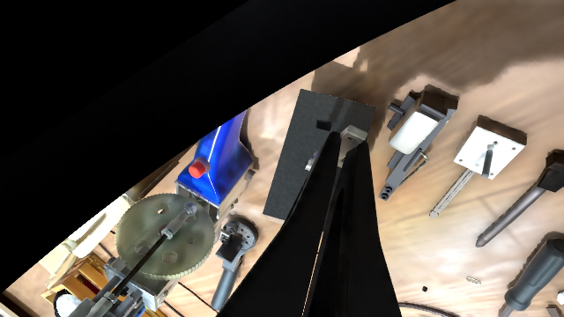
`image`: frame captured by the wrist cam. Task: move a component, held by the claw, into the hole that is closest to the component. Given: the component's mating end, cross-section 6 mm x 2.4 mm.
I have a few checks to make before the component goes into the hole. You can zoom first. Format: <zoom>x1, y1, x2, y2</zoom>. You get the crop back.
<zoom>250, 120, 350, 220</zoom>
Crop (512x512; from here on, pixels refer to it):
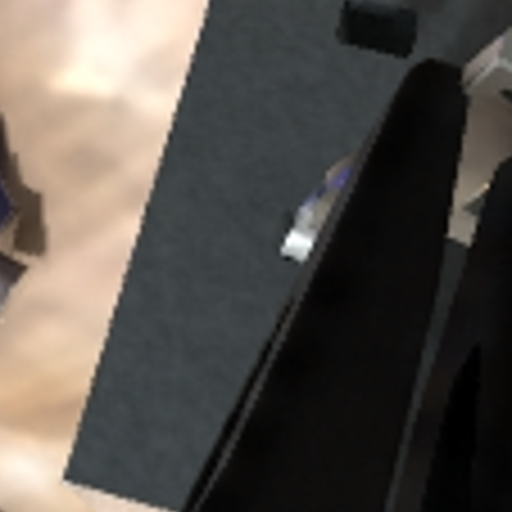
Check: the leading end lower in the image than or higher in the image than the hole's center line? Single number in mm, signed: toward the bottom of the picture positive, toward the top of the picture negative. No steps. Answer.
4.3
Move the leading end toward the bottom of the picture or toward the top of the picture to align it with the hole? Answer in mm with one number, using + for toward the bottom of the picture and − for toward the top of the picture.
-4.3
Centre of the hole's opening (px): (317, 240)
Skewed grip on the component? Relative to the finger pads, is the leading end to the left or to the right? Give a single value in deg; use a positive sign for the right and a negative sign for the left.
0.7
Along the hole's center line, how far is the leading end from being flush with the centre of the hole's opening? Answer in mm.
Can't tell exactly when looking along the axis: roughly 0 to 19 mm. A look from the side would settle it.
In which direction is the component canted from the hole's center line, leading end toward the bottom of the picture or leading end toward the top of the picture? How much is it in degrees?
Up, 8.4°
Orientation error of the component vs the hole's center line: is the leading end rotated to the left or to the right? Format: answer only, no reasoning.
Left
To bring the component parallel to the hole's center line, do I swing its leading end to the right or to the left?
Right
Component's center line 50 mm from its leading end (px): (360, 206)
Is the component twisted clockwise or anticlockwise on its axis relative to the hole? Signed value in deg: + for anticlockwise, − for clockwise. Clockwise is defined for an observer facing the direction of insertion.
-9.0
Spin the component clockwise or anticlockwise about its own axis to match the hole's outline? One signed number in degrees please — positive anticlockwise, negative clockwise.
9.0
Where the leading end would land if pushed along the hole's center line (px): (304, 274)
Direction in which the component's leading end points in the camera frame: [-0.03, 0.11, 0.99]
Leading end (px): (304, 252)
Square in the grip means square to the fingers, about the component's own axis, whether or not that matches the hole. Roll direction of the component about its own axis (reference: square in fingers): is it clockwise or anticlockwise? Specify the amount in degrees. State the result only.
Clockwise, 8.5°
